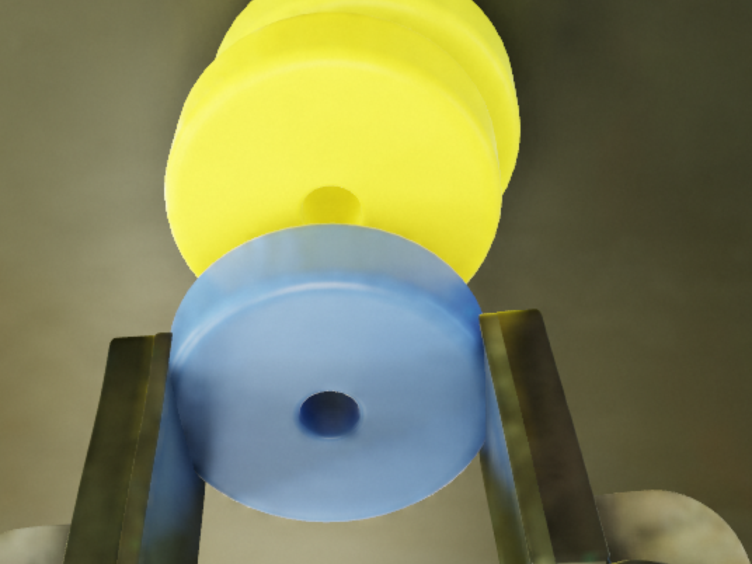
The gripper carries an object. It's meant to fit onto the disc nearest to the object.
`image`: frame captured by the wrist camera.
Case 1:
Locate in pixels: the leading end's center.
(327, 351)
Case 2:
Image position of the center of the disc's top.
(331, 213)
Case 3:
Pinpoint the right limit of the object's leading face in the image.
(485, 355)
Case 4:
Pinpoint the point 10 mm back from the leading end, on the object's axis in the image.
(329, 410)
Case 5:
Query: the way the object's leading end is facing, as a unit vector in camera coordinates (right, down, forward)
[0.00, -0.67, 0.75]
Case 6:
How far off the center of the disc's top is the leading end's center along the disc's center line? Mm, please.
3.0 mm
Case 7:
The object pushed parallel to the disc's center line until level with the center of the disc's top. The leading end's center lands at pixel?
(328, 334)
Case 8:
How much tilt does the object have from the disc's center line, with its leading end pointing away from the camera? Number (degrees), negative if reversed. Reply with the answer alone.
+1
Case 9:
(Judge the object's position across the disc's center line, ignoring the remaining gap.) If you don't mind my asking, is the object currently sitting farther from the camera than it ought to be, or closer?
farther
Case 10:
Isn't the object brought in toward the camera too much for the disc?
No
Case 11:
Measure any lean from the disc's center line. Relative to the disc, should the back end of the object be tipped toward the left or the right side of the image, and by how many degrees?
Toward the left side, 3 degrees
